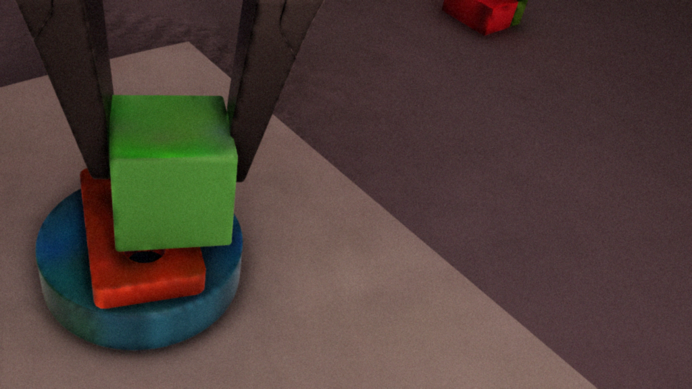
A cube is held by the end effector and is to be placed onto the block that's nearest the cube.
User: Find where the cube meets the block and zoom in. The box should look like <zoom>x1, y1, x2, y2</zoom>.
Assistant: <zoom>30, 10, 360, 340</zoom>
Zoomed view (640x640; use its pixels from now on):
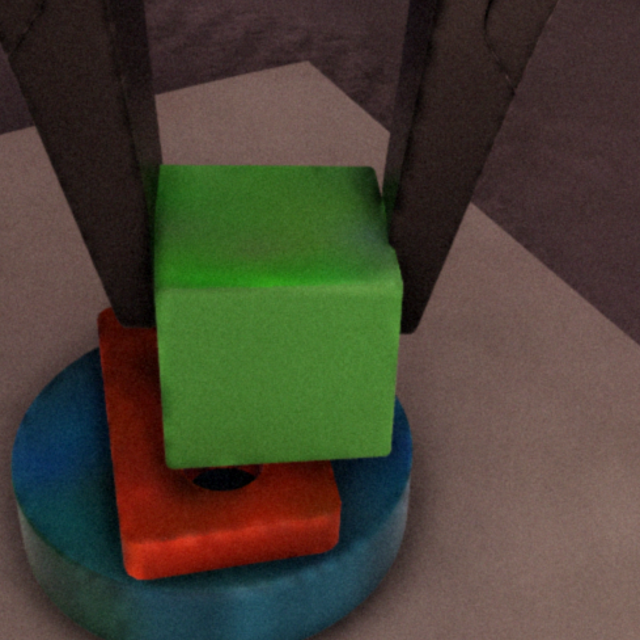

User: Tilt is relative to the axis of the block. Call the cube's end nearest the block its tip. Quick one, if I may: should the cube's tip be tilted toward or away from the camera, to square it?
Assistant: Away

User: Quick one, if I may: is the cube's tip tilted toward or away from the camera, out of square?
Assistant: Toward

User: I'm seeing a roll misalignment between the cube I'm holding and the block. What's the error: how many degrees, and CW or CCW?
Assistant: 5° CW

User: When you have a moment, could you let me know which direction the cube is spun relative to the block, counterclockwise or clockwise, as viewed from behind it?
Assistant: Clockwise

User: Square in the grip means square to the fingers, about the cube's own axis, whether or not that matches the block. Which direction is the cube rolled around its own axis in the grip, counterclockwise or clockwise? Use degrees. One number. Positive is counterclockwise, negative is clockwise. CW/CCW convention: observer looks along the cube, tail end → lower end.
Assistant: 5

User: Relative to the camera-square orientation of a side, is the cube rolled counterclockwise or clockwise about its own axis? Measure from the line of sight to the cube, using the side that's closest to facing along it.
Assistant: Counterclockwise

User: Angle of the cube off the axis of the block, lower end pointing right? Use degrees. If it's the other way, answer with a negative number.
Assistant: -1

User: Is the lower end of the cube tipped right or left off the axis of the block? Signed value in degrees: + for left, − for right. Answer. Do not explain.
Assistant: 1
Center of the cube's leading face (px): (274, 395)
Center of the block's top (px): (213, 403)
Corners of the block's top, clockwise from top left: (94, 305), (286, 288), (346, 513), (120, 547)
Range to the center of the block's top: 17.7 cm
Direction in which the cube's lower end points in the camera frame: [-0.16, 0.79, 0.60]
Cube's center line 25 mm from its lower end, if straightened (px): (273, 244)
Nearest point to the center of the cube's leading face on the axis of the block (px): (212, 396)
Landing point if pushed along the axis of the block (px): (274, 402)
